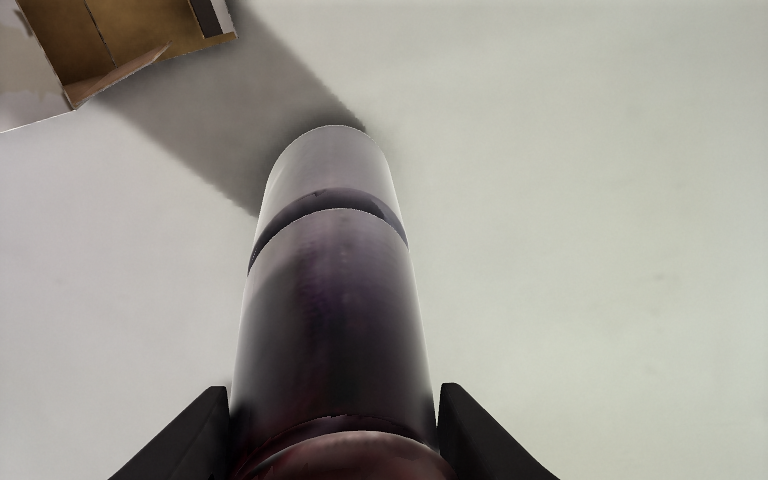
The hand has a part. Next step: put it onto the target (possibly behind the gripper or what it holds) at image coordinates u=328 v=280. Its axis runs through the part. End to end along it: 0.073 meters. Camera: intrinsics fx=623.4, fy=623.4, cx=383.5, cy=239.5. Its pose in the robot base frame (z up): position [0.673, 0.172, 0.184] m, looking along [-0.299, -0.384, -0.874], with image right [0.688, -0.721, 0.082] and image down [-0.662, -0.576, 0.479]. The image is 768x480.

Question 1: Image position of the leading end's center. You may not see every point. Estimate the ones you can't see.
(328, 298)

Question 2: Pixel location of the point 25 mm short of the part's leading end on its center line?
(329, 368)

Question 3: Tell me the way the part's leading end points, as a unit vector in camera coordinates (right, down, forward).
[-0.09, -0.49, 0.87]

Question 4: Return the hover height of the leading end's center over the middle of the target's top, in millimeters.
5.4

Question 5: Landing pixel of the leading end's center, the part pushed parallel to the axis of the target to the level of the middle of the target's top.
(328, 286)

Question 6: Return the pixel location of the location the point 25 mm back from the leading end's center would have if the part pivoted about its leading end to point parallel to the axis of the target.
(329, 367)

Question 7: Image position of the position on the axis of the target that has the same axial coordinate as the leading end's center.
(328, 292)

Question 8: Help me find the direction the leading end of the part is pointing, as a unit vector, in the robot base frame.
[0.01, 0.01, -1.00]

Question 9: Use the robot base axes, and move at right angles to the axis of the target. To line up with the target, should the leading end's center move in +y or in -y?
+y

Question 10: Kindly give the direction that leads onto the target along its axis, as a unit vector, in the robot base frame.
[0.00, 0.00, -1.00]

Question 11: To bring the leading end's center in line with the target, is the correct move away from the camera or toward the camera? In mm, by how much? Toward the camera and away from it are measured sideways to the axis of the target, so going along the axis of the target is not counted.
1.8 mm toward

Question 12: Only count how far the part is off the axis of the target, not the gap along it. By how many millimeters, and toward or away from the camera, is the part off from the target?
1.8 mm away from the camera.

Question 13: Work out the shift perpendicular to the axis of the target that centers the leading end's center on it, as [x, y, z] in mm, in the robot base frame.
[1.3, 1.2, 0.0]
